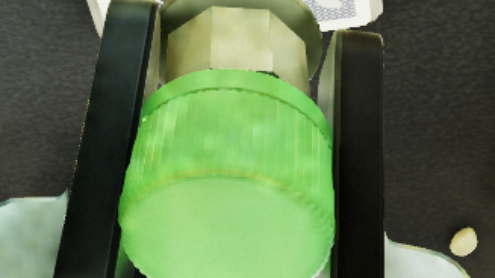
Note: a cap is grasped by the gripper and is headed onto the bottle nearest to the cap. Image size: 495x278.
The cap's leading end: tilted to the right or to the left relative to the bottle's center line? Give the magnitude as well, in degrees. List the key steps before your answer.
Leading end at [233, 141]
10 mm back along its center line: [227, 203]
If it were straight, that would be at [234, 205]
The difference has a component of 6.5 px to the left
At about 8.12 px/mm, that's 6.5 / 8.12 = 0.8 mm
Its back end leans asin(0.8 / 10) = 5° that way, so its leading end points to the right
=> 5 degrees right
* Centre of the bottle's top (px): [234, 122]
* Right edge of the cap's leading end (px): [332, 146]
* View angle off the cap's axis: 47 degrees
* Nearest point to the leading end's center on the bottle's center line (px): [234, 141]
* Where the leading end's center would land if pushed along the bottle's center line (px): [232, 121]
